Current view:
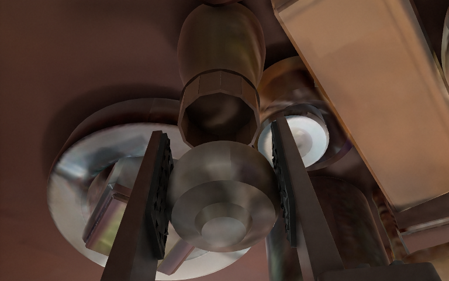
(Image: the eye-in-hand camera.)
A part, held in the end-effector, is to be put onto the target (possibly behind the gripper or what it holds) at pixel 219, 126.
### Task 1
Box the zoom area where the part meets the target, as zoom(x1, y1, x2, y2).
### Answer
zoom(110, 50, 340, 280)
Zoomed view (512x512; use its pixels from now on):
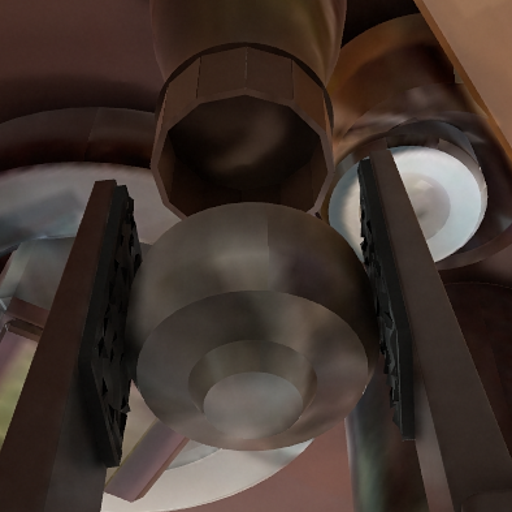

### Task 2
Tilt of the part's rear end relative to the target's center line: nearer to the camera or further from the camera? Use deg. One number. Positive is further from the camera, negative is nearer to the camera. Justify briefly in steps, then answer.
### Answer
If it were straight, the part would be seen about 41° from end-on
It's seen about 42° from end-on
Its rear end leans 42 - 41 = 1° further from the camera, so its leading end points nearer to the camera
Answer: 1

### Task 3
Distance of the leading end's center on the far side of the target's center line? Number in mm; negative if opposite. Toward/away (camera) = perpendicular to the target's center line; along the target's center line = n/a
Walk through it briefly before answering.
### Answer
Leading end at (250, 293), target at (242, 169)
Gap along the axis ≈ 30.1 mm
Pushed straight on, it lands at (252, 195)
Its miss has a component of 25.4 px further from the camera
Scale that way ≈ 4.1 px/mm
Offset = 25.4 / 4.1 = 6.2 mm
Answer: 6.2

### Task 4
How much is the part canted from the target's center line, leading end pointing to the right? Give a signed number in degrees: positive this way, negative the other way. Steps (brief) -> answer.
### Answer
Leading end at (250, 293)
20 mm back along its center line: (252, 377)
If it were straight, that would be at (249, 375)
The difference has a component of 3.1 px to the right
At about 6.2 px/mm, that's 3.1 / 6.2 = 0.5 mm
Its rear end leans asin(0.5 / 20) = 1° that way, so its leading end points to the left
Answer: -1

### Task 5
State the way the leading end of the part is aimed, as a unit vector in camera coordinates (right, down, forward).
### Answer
[-0.02, -0.60, 0.80]
